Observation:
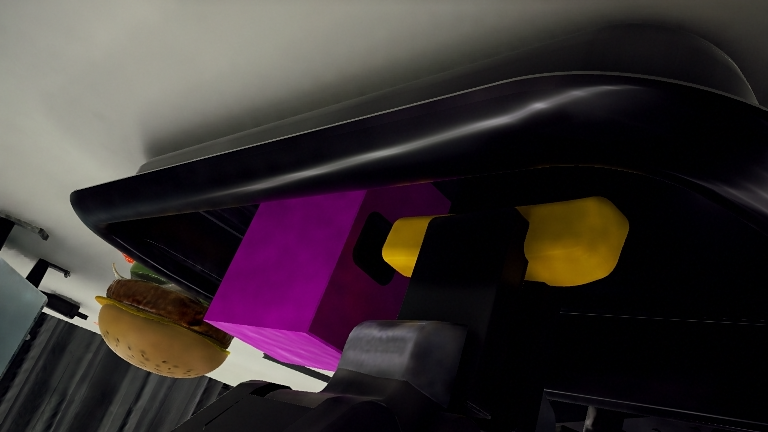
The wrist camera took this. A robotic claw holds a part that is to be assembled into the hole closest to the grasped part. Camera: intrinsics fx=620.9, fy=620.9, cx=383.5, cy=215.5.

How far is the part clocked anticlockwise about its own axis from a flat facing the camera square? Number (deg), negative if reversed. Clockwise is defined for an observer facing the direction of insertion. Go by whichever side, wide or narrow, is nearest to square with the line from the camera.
-32.9
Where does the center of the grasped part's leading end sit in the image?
[396, 248]
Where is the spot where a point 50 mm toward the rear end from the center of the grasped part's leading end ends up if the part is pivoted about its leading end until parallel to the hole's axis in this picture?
[599, 243]
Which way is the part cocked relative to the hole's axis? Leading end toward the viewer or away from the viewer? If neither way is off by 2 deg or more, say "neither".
neither
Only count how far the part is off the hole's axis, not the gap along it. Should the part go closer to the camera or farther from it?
Farther
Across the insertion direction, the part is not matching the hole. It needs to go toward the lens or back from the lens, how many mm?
Back from the lens, 4.2 mm.
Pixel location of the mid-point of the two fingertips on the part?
[500, 238]
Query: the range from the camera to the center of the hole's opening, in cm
15.5 cm
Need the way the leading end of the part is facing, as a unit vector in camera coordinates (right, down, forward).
[-0.70, 0.06, 0.71]
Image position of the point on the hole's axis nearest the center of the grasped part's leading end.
[408, 247]
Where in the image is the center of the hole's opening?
[379, 248]
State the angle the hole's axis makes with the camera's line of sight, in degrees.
44.1 deg
